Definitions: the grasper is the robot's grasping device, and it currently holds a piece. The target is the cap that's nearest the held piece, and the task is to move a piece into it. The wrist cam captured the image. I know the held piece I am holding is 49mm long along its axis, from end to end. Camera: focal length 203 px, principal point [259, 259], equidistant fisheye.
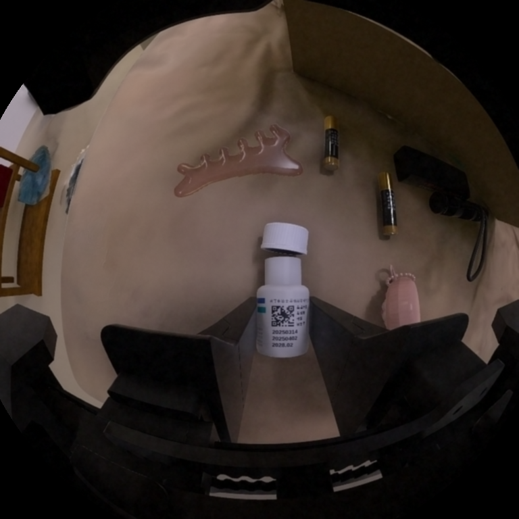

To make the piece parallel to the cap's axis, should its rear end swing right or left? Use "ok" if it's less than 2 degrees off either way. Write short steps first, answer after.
Leading end at [282, 260]
30 mm back along its center line: [282, 317]
If it were straight, that would be at [274, 315]
The difference has a component of 8.6 px right
At about 1.9 px/mm, that's 8.6 / 1.9 = 4.5 mm
Its rear end leans asin(4.5 / 30) = 9° that way, so its leading end points left
So: Left

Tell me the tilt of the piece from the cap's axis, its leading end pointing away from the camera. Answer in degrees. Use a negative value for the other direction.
+8

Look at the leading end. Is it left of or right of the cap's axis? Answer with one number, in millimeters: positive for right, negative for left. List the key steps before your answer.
Leading end at [282, 260], cap at [283, 251]
Gap along the axis ≈ 4.6 mm
Pushed straight in, it lands at [284, 251]
Its miss has a component of 0.4 px right
Scale that way ≈ 1.88 px/mm
Offset = 0.4 / 1.88 = 0.2 mm
So: +0.2

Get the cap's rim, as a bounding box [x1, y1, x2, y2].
[264, 248, 303, 254]

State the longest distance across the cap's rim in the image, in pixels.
40 px

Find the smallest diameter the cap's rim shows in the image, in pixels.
4 px

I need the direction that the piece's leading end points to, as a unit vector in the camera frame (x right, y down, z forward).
[0.01, -0.98, 0.19]

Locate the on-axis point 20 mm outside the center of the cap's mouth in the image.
[278, 288]

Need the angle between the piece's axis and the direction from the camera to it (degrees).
79 degrees

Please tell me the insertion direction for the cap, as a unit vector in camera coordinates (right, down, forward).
[0.15, -0.99, 0.04]
